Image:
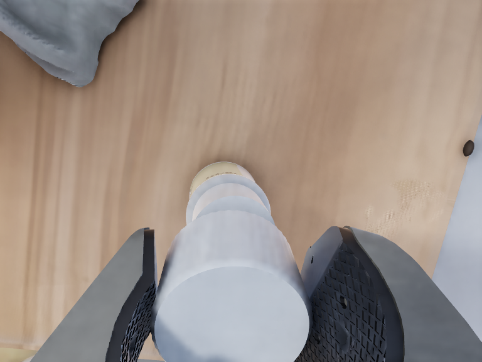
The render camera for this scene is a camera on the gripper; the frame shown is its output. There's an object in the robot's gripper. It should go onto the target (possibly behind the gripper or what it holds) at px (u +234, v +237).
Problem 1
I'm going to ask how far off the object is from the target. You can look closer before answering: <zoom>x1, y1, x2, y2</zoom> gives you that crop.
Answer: <zoom>90, 112, 340, 362</zoom>
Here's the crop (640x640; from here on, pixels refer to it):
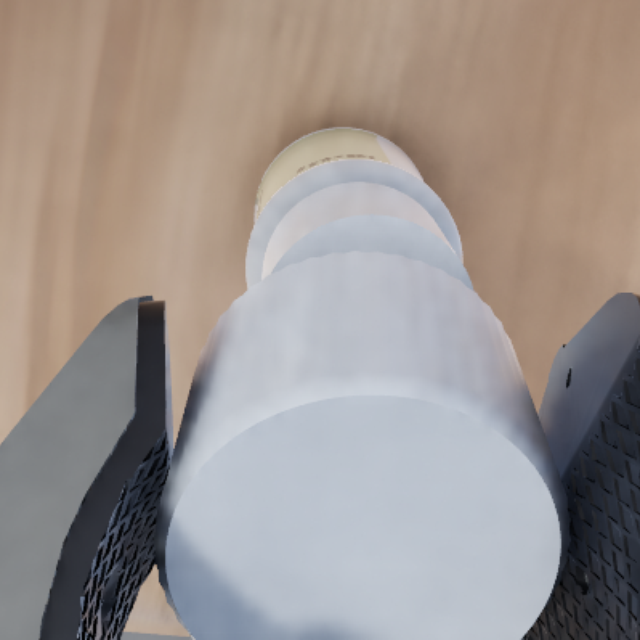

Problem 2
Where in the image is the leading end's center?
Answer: [358, 399]

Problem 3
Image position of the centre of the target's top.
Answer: [368, 321]

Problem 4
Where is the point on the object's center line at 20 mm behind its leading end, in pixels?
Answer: [364, 529]

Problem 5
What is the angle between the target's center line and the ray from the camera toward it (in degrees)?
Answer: 21°

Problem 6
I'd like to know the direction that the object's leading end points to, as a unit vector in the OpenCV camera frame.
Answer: [-0.06, -0.35, 0.94]

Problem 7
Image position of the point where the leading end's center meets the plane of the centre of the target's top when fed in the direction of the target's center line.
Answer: [342, 309]

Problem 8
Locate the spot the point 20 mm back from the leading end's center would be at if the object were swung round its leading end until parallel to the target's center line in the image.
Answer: [375, 499]

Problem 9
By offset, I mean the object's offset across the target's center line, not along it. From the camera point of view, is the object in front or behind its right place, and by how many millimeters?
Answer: In front, 3 mm

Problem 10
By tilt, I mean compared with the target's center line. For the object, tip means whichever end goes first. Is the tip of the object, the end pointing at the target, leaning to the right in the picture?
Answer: Yes

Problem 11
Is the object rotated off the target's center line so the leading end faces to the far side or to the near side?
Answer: Near side

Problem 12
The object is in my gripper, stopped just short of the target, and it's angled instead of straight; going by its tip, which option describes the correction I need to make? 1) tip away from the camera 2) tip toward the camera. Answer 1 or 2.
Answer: 1
